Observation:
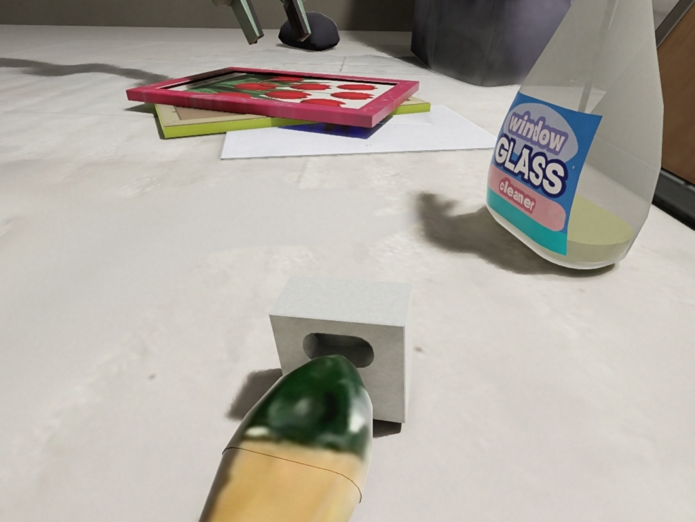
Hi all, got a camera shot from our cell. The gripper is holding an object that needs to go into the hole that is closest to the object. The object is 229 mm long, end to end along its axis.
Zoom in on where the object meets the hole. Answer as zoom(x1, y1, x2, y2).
zoom(180, 232, 470, 522)
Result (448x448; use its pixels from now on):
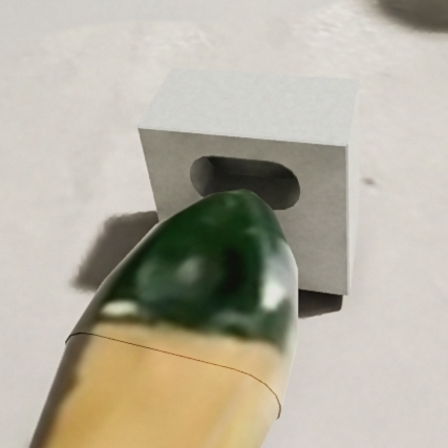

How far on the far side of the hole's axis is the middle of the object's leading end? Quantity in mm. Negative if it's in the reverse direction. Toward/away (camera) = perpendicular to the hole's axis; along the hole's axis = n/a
-4.5

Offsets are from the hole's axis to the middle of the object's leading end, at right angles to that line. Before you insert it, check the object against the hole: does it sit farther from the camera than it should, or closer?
Closer

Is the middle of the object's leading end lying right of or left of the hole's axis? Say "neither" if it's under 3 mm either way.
neither
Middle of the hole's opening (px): (244, 183)
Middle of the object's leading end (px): (247, 196)
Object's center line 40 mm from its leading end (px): (171, 370)
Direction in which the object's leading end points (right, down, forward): [0.29, -0.51, 0.81]
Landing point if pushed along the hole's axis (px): (255, 172)
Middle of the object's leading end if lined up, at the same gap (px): (235, 207)
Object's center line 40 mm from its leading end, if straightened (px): (187, 375)
